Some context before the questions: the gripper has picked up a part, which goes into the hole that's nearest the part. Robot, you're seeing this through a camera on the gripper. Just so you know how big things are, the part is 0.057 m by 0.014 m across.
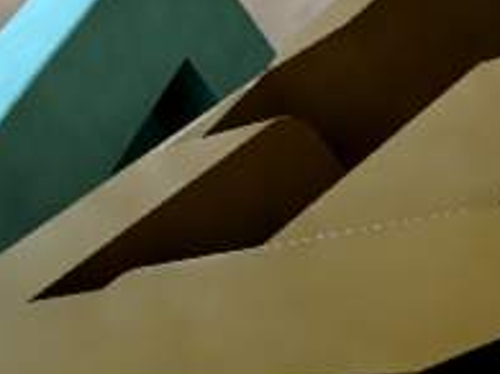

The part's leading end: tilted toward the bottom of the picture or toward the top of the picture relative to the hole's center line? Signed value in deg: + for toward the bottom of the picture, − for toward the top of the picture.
-6
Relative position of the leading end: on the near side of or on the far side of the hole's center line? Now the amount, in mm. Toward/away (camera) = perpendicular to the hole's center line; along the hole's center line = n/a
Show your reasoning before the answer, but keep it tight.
Leading end at [224, 142], hole at [158, 165]
Gap along the axis ≈ 8.7 mm
Pushed straight in, it lands at [190, 157]
Its miss has a component of 32.1 px to the far side
Scale that way ≈ 3.01 px/mm
Offset = 32.1 / 3.01 = 10.7 mm
Answer: 10.7 mm to the far side
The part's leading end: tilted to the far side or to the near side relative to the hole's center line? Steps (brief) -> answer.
Leading end at [224, 142]
10 mm back along its center line: [262, 132]
If it were straight, that would be at [265, 124]
The difference has a component of 4.6 px to the near side
At about 2.79 px/mm, that's 4.6 / 2.79 = 1.6 mm
Its tail end leans asin(1.6 / 10) = 9° that way, so its leading end points to the far side
Answer: far side
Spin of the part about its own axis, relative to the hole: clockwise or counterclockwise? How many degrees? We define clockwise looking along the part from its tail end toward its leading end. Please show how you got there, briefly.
Across its leading end, its midline runs from [209, 109] to [239, 174]
Matched to the hole, that would run from [204, 114] to [243, 170]
So it's rolled about 13° clockwise
Answer: 13 deg clockwise
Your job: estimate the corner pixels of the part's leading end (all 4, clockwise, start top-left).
[116, 174], [288, 54], [316, 115], [150, 243]
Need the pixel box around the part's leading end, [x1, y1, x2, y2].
[116, 54, 316, 243]
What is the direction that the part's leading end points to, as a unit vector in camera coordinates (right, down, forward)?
[-0.69, 0.18, 0.70]
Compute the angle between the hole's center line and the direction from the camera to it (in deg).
54
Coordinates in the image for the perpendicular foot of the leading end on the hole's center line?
[193, 149]
